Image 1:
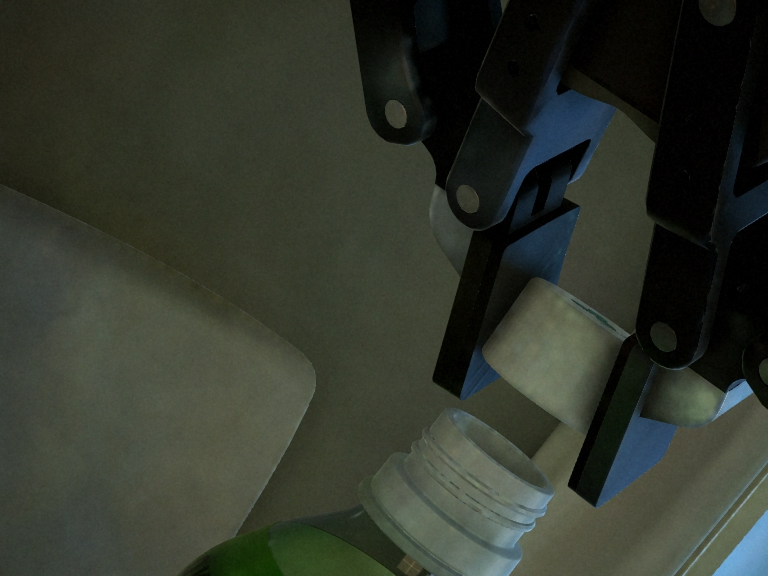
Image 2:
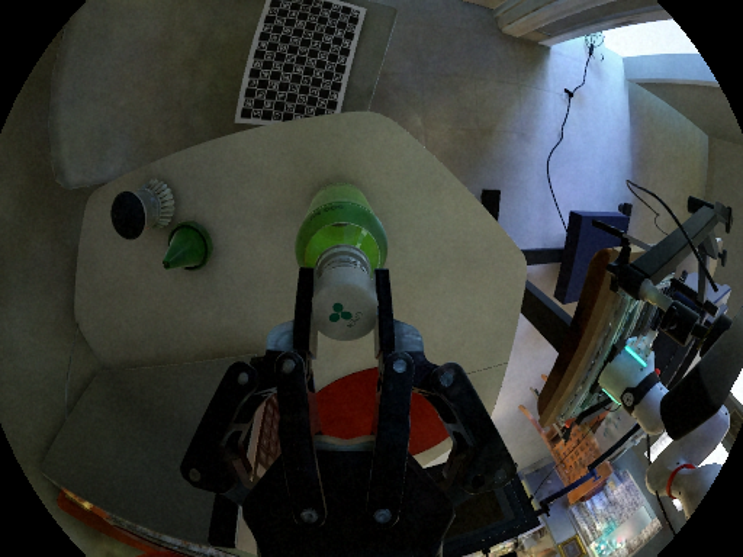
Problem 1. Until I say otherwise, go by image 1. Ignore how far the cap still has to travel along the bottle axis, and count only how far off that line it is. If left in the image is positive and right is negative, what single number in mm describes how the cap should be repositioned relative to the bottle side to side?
+1.0 mm
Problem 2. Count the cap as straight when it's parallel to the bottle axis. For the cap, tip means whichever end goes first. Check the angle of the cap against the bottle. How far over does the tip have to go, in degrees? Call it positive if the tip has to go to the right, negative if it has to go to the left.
-3.1°
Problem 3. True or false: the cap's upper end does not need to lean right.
false
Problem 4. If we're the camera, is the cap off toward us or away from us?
away from us
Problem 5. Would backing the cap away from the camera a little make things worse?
Yes
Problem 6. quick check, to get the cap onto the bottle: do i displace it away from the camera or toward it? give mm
toward the camera, 2.0 mm
